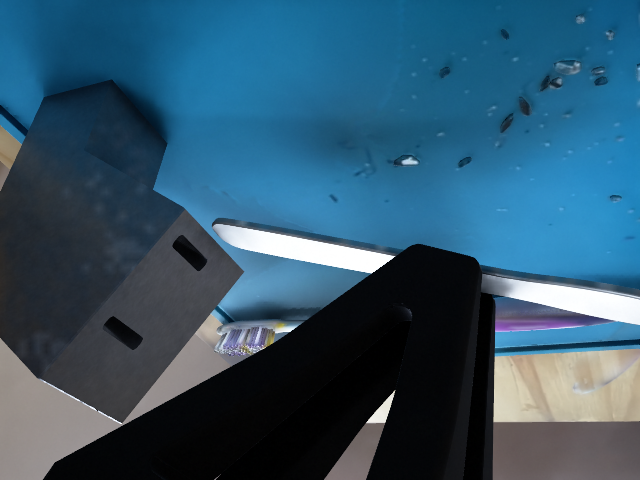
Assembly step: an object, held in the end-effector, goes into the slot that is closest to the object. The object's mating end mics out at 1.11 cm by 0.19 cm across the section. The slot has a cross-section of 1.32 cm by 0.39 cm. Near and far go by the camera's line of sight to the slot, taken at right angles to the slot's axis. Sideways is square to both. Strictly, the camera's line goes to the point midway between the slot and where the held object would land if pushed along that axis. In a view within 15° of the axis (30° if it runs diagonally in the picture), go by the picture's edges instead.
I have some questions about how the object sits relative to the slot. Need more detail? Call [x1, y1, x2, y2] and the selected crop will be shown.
[160, 170, 360, 370]
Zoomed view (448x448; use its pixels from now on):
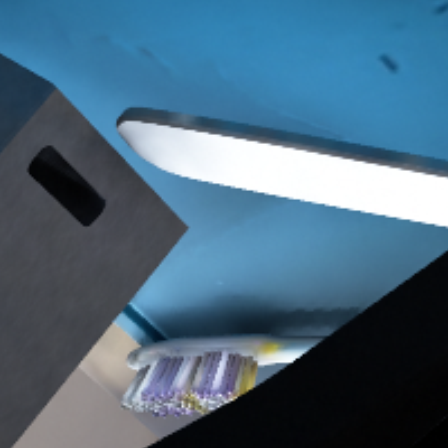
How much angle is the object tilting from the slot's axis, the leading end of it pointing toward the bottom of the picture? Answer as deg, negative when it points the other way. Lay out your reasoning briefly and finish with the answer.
Leading end at (126, 135)
30 mm back along its center line: (338, 174)
If it were straight, that would be at (310, 242)
The difference has a component of 72.7 px toward the top of the picture
At about 10.11 px/mm, that's 72.7 / 10.11 = 7.2 mm
Its back end leans asin(7.2 / 30) = 14° that way, so its leading end points toward the bottom of the picture
Answer: 14
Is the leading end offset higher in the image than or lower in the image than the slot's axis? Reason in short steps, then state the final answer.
Leading end at (126, 135), slot at (68, 186)
Gap along the axis ≈ 3.5 mm
Pushed straight in, it lands at (107, 124)
Its miss has a component of 73.6 px toward the top of the picture
Scale that way ≈ 8.97 px/mm
Offset = 73.6 / 8.97 = 8.2 mm
Answer: Higher
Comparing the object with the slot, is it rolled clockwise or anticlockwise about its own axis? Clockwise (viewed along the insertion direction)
Clockwise
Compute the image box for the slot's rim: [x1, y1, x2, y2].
[27, 146, 106, 226]
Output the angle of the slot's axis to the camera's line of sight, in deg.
43°
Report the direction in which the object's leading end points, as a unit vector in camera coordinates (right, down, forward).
[-0.79, -0.14, 0.59]
